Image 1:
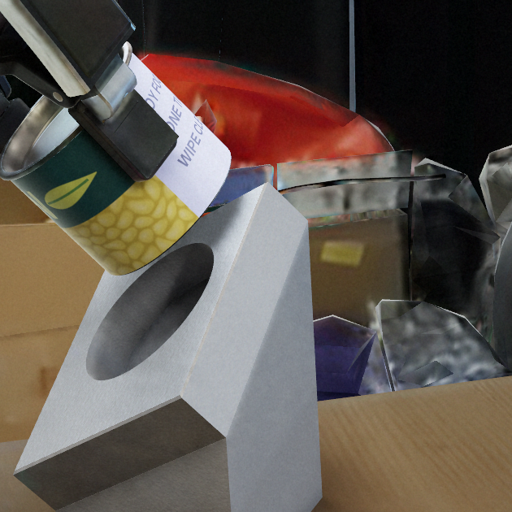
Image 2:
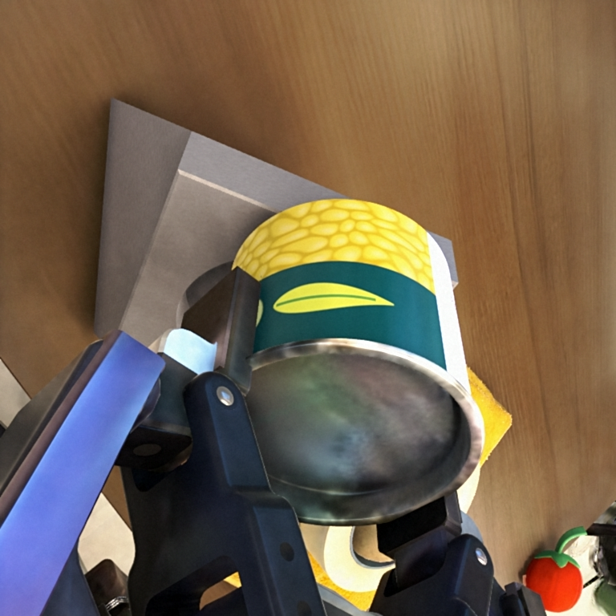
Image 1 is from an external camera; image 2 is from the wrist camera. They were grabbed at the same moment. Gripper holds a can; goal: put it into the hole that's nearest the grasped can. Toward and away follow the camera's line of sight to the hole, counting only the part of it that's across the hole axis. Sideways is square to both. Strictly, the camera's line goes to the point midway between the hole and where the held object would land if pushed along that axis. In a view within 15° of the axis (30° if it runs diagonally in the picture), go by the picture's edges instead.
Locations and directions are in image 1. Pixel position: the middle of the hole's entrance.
(148, 311)

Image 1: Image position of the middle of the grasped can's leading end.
(168, 211)

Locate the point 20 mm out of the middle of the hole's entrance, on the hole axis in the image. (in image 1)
(110, 275)

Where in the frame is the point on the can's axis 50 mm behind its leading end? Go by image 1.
(73, 119)

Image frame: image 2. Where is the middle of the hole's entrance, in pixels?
(271, 332)

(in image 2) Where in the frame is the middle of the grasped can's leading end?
(339, 291)

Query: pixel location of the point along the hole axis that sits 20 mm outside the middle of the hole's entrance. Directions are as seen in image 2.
(265, 377)

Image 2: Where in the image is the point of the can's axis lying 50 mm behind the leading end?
(336, 427)

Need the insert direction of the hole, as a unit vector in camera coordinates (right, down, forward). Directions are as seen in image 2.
[0.06, -0.67, 0.74]

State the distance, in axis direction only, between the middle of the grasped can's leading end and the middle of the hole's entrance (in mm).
13.0 mm

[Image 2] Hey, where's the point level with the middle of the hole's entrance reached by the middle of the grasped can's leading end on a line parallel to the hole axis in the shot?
(340, 263)

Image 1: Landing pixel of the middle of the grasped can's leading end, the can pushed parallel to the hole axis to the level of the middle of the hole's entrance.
(192, 233)

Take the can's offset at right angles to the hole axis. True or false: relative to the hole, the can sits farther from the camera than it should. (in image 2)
False

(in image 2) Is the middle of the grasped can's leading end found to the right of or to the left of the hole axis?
right

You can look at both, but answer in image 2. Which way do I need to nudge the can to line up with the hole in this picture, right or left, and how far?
Left, 19.9 mm

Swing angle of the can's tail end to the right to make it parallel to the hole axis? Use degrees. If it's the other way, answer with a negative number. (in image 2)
0
